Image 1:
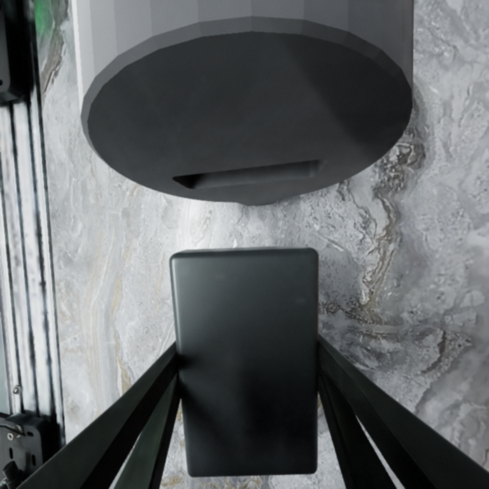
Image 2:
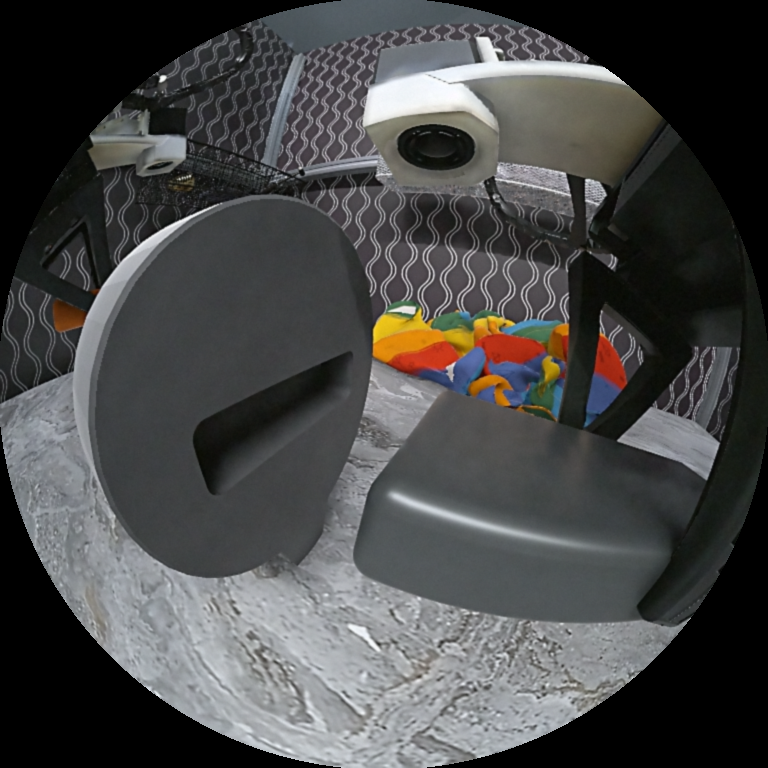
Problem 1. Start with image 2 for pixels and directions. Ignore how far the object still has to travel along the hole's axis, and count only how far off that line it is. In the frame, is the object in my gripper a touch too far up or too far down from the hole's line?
down
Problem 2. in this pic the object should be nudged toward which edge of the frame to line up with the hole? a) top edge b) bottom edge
a
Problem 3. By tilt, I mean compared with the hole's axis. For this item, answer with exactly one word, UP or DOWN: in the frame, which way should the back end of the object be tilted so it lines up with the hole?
UP
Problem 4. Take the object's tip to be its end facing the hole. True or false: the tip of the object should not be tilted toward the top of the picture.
True
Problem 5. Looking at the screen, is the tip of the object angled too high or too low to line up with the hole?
Too high
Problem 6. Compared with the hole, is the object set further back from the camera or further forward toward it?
Further forward
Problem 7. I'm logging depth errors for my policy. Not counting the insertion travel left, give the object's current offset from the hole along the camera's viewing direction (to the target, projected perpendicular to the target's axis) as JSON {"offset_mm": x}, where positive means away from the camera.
{"offset_mm": -2.0}
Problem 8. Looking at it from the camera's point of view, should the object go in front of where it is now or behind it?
behind
